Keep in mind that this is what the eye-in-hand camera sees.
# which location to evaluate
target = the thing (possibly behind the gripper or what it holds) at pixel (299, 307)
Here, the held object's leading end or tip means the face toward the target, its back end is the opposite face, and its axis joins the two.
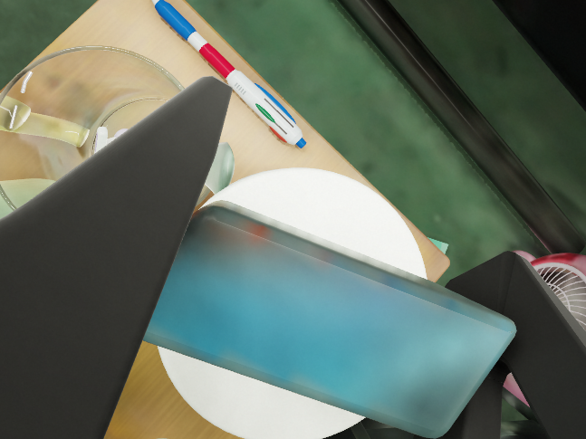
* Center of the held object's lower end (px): (297, 280)
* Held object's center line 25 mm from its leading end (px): (325, 324)
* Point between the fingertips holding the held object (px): (359, 201)
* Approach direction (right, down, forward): [-0.21, -0.01, 0.98]
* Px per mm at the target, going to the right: 3.9
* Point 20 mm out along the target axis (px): (312, 333)
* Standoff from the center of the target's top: 39.9 mm
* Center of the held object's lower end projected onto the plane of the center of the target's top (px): (276, 244)
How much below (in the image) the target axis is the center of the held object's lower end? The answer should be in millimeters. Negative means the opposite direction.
-16.0
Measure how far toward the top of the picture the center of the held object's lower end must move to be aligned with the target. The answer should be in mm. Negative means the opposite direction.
-16.0
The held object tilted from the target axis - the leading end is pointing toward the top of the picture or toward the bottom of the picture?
Down
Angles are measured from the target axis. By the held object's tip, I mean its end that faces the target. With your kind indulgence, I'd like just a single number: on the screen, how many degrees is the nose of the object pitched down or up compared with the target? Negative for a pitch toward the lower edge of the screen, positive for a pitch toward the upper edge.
-2°
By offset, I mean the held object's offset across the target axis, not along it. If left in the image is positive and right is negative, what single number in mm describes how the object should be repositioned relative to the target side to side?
-5.8 mm
